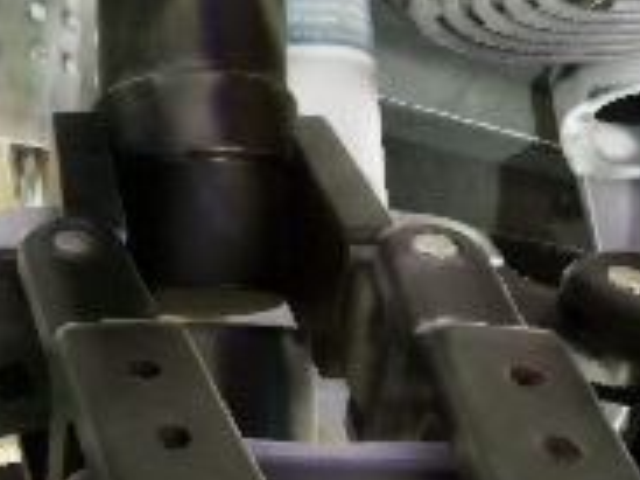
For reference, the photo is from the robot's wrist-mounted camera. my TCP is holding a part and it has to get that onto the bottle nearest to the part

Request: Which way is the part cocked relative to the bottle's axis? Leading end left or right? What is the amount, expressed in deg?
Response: Right, 1°
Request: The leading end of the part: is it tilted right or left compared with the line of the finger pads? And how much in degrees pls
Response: Can't tell exactly from this view: somewhere between 24° left and 23° right. A closer look or another angle would help.
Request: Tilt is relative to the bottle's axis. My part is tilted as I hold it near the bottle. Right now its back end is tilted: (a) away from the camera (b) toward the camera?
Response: a
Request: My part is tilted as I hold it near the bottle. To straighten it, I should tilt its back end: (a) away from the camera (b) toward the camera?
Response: b
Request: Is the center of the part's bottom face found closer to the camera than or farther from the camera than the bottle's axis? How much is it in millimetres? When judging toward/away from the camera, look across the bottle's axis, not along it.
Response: Unclear from this view: somewhere between 11.0 mm closer and 0.0 mm. A closer look or another angle would help.
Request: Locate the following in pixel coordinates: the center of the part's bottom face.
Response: [198, 331]
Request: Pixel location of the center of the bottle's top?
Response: [198, 303]
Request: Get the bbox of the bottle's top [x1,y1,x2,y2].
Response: [112, 286, 288, 318]
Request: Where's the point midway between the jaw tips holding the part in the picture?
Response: [179, 169]
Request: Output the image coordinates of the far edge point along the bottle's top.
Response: [199, 318]
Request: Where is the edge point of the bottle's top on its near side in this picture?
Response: [198, 286]
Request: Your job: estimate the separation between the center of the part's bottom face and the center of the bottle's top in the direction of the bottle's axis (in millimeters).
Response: 4.6 mm
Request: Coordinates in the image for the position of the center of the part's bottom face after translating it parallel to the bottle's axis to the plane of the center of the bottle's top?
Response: [196, 297]
